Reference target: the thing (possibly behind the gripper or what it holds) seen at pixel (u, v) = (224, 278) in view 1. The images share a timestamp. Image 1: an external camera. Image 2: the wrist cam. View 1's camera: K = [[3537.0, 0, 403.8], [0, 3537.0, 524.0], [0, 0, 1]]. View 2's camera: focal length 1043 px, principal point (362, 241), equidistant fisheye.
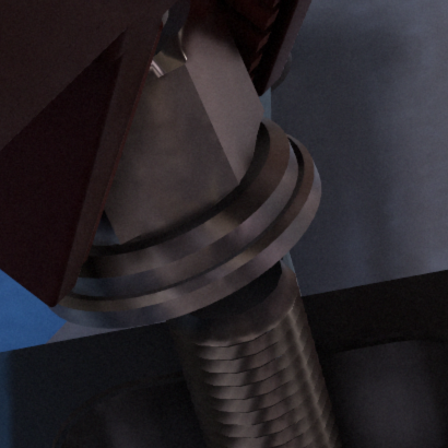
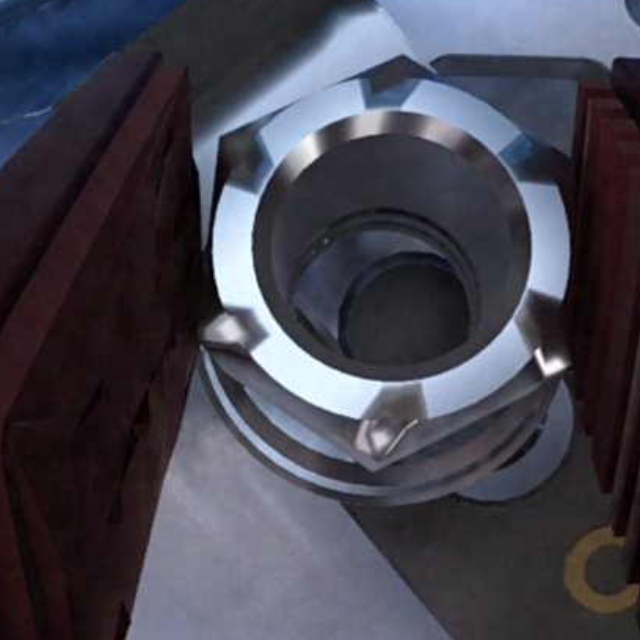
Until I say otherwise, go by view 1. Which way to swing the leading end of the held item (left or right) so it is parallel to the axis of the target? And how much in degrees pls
Left, 7 deg
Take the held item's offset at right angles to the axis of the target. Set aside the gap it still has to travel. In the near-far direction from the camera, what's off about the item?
It's too near the camera.
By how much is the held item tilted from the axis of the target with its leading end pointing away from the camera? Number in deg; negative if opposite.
-10
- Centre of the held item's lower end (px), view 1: (179, 233)
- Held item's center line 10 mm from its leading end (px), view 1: (144, 157)
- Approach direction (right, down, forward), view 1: [0.18, 0.68, 0.71]
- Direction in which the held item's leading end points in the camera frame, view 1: [0.33, 0.75, 0.58]
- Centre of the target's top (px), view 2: (414, 329)
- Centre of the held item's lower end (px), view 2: (381, 317)
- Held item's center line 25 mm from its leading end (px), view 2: (392, 241)
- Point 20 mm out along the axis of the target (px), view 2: (423, 338)
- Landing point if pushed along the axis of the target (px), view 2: (381, 314)
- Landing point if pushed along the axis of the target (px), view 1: (198, 293)
